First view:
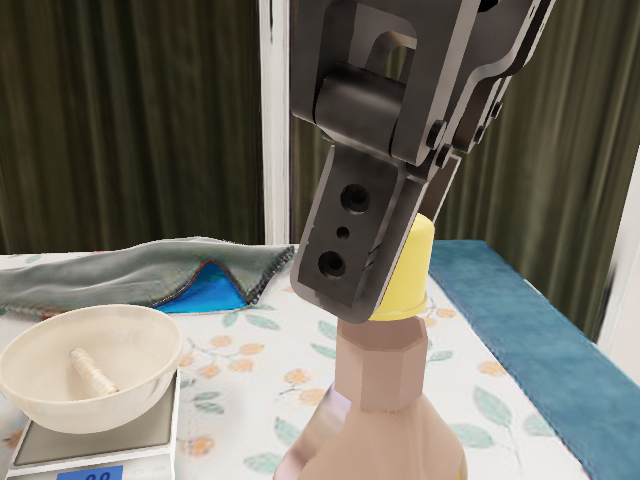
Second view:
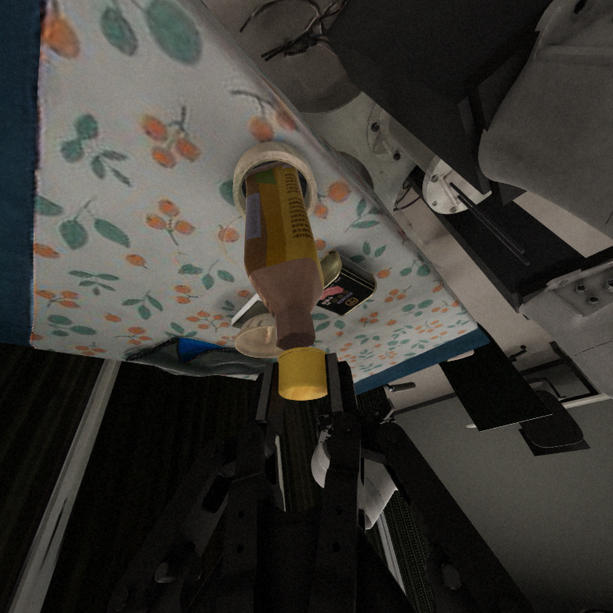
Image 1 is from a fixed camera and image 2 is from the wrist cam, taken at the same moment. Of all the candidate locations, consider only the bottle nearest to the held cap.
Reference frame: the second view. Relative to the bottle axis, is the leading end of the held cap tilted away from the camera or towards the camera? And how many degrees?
0°
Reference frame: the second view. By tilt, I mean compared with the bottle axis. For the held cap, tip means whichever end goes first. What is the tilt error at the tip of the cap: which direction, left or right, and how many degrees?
Right, 6°
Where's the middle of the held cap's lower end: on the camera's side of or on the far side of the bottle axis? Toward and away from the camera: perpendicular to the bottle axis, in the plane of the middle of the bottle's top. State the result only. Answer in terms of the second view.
far side
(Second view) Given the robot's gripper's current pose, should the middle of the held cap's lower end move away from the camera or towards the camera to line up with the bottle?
towards
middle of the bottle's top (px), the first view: (381, 326)
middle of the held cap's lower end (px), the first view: (366, 293)
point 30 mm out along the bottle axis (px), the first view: (388, 226)
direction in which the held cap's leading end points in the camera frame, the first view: [-0.09, 0.95, 0.31]
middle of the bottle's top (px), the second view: (296, 342)
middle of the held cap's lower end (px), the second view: (303, 358)
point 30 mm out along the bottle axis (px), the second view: (302, 387)
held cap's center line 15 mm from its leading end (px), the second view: (303, 381)
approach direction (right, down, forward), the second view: [-0.14, -0.80, 0.59]
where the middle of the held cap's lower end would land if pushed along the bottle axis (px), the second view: (300, 344)
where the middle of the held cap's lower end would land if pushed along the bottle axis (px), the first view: (364, 326)
